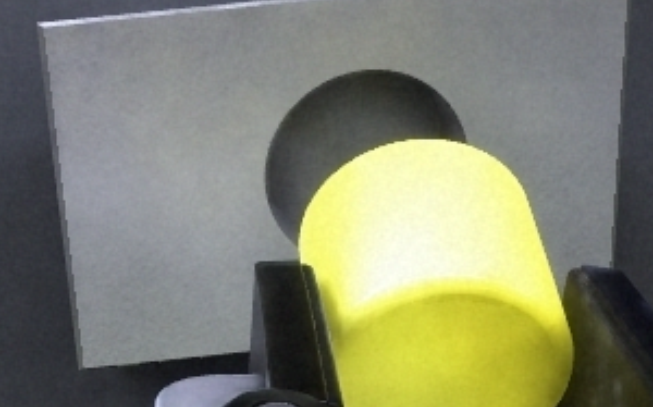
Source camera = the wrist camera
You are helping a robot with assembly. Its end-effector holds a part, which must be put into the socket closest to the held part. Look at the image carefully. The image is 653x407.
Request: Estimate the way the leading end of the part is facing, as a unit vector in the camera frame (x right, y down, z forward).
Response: [0.02, -0.64, 0.76]

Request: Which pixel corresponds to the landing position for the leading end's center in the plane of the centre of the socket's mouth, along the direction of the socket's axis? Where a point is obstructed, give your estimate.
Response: [362, 162]

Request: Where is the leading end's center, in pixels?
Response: [414, 238]

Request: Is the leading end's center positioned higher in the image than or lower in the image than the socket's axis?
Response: Higher

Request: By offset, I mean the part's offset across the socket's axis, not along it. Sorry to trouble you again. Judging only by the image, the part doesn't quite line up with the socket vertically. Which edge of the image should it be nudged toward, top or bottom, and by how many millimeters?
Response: Bottom, 1.6 mm

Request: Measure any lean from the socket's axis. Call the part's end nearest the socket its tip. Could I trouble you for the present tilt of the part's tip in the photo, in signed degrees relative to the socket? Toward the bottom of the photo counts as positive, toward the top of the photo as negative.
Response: -14.7°

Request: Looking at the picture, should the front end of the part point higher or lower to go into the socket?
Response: lower

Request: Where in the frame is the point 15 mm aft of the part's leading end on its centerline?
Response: [428, 306]

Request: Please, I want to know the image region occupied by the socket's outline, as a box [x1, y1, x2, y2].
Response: [264, 70, 468, 267]

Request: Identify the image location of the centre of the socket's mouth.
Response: [366, 171]

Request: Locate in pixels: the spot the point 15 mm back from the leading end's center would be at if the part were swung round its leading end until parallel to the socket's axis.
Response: [442, 279]

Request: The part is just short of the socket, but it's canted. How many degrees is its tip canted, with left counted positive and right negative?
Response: -4.6°

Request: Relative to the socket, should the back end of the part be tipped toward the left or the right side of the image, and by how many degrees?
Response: Toward the right side, 4.6 degrees
